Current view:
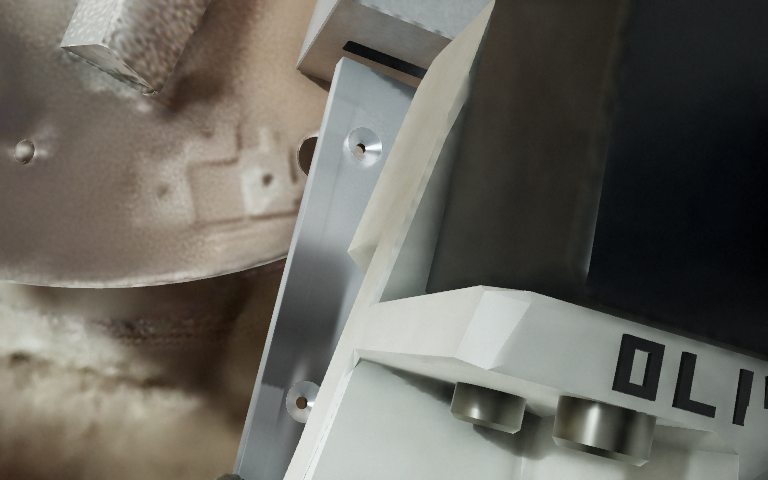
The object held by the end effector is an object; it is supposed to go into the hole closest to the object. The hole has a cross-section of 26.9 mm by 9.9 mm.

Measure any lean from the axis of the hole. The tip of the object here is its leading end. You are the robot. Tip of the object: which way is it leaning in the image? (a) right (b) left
b

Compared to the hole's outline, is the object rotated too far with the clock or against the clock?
with

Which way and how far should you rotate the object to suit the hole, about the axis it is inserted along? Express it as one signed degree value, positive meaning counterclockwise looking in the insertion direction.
+7°

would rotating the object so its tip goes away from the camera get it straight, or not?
no

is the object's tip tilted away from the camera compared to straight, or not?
yes

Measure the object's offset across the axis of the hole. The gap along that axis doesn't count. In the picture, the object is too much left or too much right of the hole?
Too much left

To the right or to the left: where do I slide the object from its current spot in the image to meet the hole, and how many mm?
To the right, 3.1 mm

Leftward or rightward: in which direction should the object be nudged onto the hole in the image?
Rightward
